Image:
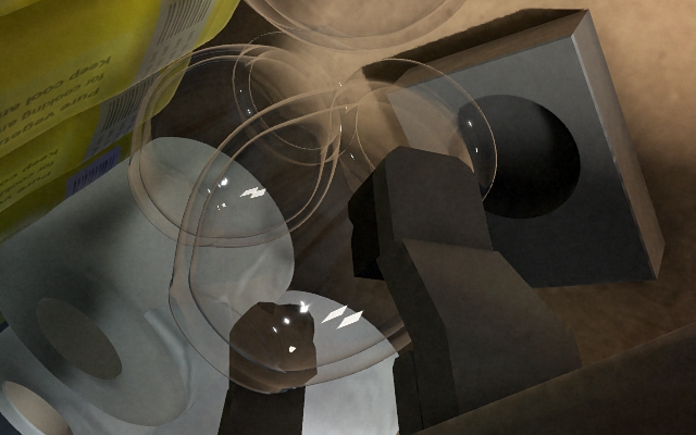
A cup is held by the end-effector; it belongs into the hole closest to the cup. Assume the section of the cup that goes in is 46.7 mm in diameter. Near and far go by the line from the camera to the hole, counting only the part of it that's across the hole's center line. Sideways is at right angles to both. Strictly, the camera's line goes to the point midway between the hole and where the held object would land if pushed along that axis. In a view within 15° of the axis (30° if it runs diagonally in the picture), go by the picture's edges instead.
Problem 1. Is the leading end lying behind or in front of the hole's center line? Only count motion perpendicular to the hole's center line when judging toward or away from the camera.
in front
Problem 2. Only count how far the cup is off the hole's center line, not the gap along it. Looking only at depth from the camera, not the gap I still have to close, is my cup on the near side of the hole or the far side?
It's on the near side.
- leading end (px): (415, 138)
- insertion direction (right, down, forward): [0.47, -0.55, 0.69]
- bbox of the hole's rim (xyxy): [441, 94, 580, 218]
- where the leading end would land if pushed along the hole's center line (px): (481, 61)
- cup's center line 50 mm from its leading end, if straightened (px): (319, 251)
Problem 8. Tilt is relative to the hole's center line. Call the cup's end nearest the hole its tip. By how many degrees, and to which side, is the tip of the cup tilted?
3° to the right
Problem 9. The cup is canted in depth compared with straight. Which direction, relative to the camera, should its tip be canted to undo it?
Away from the camera
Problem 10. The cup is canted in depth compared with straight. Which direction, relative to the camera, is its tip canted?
Toward the camera
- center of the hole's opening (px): (507, 159)
